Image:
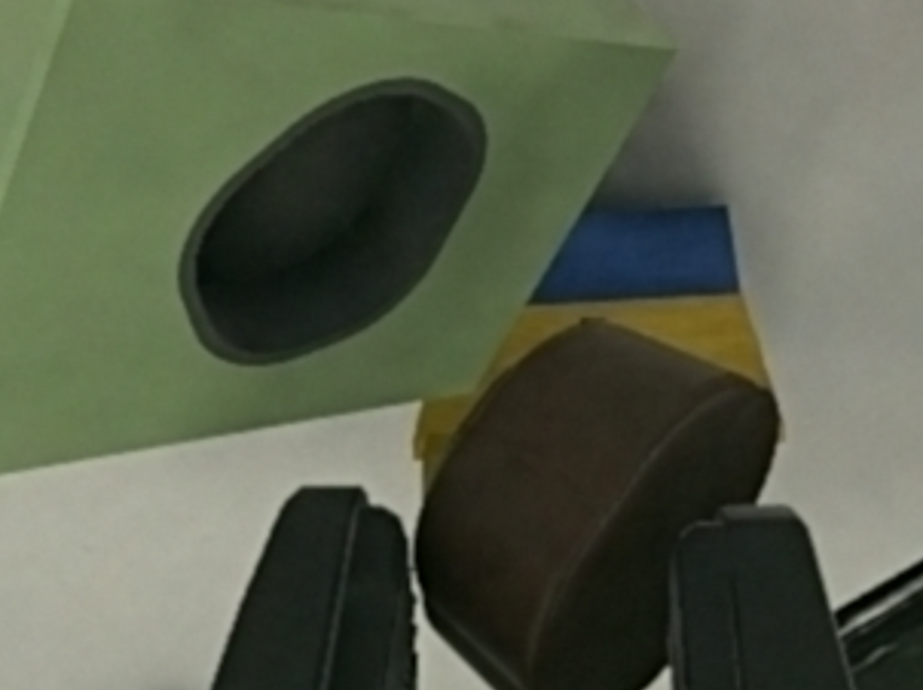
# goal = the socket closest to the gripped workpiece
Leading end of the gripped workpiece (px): (491, 450)
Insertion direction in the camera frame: [-0.59, -0.65, 0.48]
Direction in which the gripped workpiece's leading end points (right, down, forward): [-0.74, -0.42, 0.52]
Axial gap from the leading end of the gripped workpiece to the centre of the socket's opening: 26.7 mm
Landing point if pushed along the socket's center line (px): (305, 225)
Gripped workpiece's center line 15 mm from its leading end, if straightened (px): (618, 603)

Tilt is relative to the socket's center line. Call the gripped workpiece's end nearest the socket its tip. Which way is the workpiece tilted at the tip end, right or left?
Left

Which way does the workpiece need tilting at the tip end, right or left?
Right

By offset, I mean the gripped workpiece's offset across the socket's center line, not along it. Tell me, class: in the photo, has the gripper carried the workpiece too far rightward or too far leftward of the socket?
It has carried it too far leftward.

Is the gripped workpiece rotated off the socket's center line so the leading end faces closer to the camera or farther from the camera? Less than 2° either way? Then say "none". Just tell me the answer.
Farther

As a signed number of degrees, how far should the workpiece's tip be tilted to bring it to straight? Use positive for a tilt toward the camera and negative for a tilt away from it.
+5°

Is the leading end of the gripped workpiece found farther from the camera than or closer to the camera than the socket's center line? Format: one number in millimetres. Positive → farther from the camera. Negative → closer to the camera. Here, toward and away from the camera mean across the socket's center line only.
-3.8

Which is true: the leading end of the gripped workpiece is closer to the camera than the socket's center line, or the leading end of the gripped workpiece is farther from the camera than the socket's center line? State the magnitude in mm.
Closer, 3.8 mm
